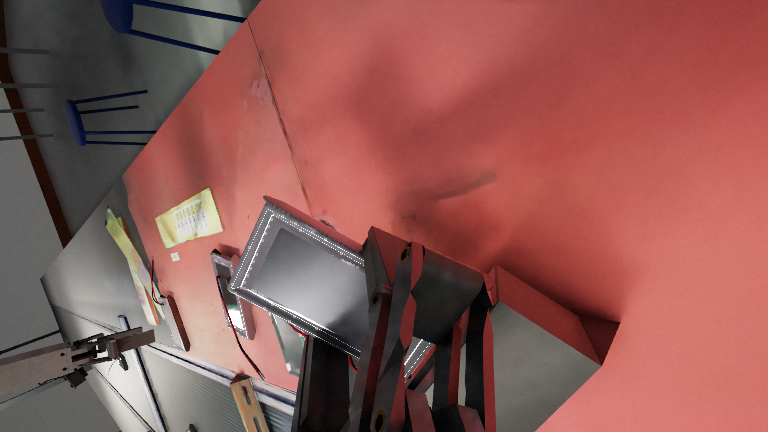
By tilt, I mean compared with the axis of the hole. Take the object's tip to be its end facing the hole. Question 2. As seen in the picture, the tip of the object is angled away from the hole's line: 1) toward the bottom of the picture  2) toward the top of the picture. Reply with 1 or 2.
2
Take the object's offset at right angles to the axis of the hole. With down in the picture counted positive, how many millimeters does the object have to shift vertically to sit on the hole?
10 mm
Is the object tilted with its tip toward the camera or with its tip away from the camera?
It's tilted 8° with its tip away from the camera.
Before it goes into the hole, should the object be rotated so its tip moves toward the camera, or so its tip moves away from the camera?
It should be rotated so its tip moves toward the camera.
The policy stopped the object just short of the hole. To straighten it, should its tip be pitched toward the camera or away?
Its tip should be pitched toward the camera.
